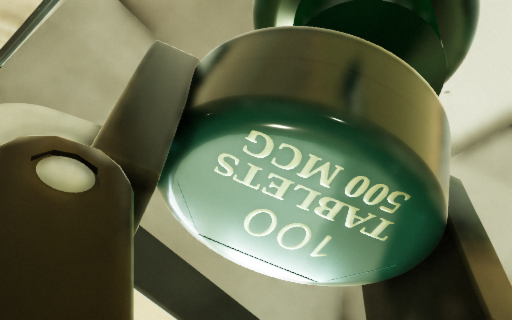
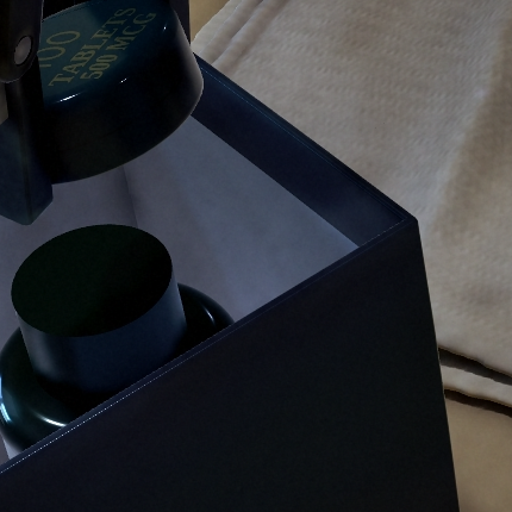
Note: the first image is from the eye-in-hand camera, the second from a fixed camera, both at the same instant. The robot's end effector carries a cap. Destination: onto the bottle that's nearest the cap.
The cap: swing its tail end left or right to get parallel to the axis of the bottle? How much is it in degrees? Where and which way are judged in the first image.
Right, 8°

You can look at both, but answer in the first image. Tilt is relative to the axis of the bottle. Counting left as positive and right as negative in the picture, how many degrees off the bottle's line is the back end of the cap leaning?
8°

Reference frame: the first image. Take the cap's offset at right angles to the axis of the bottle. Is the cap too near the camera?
Yes

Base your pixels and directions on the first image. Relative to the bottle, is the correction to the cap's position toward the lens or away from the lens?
Away from the lens

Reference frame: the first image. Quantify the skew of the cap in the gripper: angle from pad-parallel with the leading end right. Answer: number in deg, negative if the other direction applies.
+2

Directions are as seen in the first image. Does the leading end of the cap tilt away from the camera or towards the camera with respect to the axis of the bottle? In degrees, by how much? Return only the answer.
Towards, 13°

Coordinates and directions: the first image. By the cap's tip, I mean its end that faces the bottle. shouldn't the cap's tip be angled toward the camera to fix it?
no

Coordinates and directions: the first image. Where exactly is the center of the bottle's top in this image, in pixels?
(363, 74)

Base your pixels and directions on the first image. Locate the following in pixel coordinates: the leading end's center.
(312, 131)

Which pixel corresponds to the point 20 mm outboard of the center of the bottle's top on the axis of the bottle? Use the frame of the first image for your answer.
(364, 133)

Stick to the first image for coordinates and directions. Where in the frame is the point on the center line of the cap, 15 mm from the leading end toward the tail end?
(290, 212)

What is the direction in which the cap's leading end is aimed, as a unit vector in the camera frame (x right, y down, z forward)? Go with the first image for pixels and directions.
[0.25, -0.75, 0.61]

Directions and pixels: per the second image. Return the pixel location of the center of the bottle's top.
(91, 279)

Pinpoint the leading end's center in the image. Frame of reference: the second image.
(103, 122)

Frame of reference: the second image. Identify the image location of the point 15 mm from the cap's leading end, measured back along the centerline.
(70, 52)

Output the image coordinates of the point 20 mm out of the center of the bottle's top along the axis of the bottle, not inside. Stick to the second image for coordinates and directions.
(69, 198)

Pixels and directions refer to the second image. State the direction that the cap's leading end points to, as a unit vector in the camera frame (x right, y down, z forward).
[0.39, 0.78, 0.48]

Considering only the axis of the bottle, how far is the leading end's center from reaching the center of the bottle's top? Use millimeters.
30.7 mm

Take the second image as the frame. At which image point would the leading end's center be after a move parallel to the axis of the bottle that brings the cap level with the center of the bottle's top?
(135, 247)

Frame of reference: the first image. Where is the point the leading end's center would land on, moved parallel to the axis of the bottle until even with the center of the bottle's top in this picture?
(322, 38)
